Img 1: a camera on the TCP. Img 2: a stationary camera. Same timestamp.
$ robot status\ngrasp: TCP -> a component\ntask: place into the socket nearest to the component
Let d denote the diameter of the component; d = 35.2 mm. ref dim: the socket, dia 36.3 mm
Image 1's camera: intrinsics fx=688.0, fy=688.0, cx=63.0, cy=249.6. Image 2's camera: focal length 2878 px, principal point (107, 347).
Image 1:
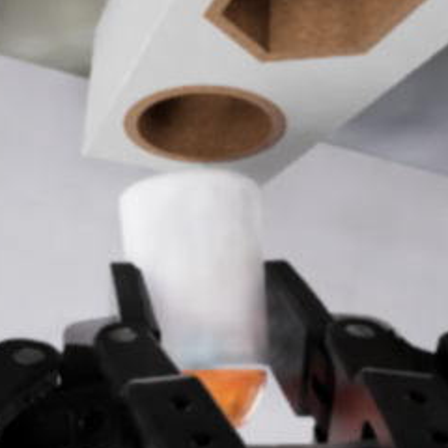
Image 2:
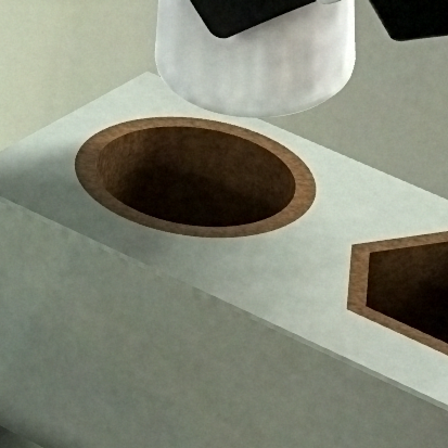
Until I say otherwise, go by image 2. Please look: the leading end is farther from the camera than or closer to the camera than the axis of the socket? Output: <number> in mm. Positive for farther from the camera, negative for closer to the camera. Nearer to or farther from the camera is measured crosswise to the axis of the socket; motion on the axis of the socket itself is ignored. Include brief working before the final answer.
Image 2: leading end at (254, 68), socket at (195, 175)
Image 1: leading end at (187, 190), socket at (203, 128)
Let g be the gap along the axis, d the offset away from image 2's camera, and s the offset to the right in image 2
s ≈ 7.8 mm
In image 2 it looks 20.1 mm out along the axis: 0.88 g + 0.48 d = 20.1
In image 1 it looks -3.0 mm across the axis (right is positive): -0.99 d - 0.16 s = -3.0
Solving: g = 21.9 mm, d = 1.8 mm
=> 1.8
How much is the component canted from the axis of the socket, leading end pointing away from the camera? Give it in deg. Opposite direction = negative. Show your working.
If it were straight, the component would be seen about 63° from end-on
It's seen about 57° from end-on
Its rear end leans 63 - 57 = 6° closer to the camera, so its leading end points farther from the camera
=> 6
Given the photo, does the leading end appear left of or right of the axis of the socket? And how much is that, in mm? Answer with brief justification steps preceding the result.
Leading end at (254, 68), socket at (195, 175)
Gap along the axis ≈ 22.0 mm
Pushed straight in, it lands at (238, 176)
Its miss has a component of 43.0 px right
Scale that way ≈ 5.55 px/mm
Offset = 43.0 / 5.55 = 7.7 mm
=> right, 7.7 mm
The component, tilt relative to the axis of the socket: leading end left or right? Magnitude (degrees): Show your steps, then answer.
Leading end at (254, 68)
10 mm back along its center line: (255, 19)
If it were straight, that would be at (261, 17)
The difference has a component of 5.8 px left
At about 5.73 px/mm, that's 5.8 / 5.73 = 1.0 mm
Its rear end leans asin(1.0 / 10) = 6° that way, so its leading end points right
=> right, 6°
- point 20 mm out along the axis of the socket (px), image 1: (199, 195)
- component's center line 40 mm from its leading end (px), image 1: (199, 347)
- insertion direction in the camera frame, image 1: [0.11, -0.95, 0.31]
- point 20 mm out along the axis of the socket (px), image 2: (208, 76)
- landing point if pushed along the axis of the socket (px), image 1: (192, 114)
